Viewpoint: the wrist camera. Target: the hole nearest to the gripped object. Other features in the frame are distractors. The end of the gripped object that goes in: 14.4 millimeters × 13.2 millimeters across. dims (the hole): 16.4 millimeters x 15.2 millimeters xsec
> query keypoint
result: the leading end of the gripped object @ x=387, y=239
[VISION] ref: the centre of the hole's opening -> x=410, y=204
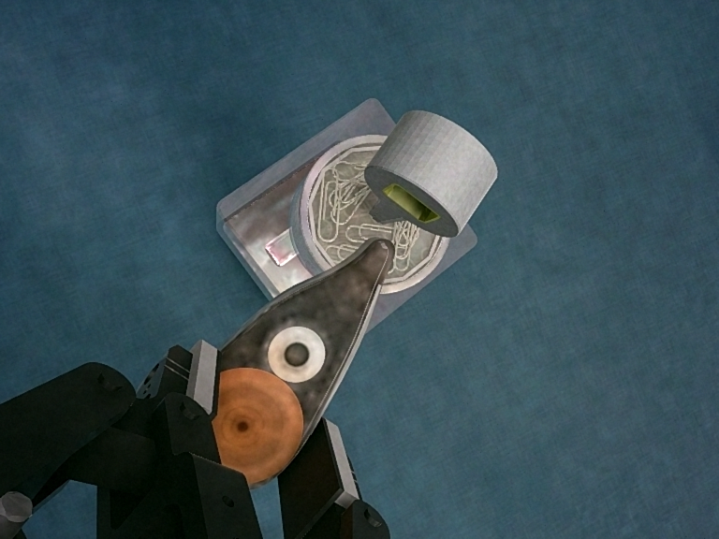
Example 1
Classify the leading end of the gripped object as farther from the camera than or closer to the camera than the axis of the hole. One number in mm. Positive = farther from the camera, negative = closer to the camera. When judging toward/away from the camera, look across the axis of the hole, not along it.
-2.1
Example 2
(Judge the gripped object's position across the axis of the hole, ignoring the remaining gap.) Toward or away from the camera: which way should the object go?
Away from the camera
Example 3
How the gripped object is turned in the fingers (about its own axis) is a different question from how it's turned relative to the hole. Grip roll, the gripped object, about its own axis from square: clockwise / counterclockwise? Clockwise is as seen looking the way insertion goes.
Counterclockwise
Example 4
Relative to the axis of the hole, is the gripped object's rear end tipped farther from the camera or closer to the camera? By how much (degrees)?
8° farther
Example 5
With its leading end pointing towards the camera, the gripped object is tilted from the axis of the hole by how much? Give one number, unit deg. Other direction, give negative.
8
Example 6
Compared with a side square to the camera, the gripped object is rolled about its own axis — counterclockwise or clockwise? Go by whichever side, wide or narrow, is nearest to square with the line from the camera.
Clockwise
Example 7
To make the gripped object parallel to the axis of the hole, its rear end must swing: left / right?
Right
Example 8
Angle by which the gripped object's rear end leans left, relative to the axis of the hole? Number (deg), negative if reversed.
4
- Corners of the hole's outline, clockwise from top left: x=382, y=192, x=396, y=183, x=439, y=216, x=422, y=222
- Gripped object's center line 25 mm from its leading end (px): x=336, y=304
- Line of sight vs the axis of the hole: 72°
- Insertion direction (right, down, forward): [0.56, -0.81, 0.17]
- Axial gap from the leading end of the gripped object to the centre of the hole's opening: 14.1 mm
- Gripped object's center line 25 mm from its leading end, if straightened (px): x=341, y=307
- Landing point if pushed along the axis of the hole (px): x=412, y=203
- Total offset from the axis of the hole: 2.2 mm
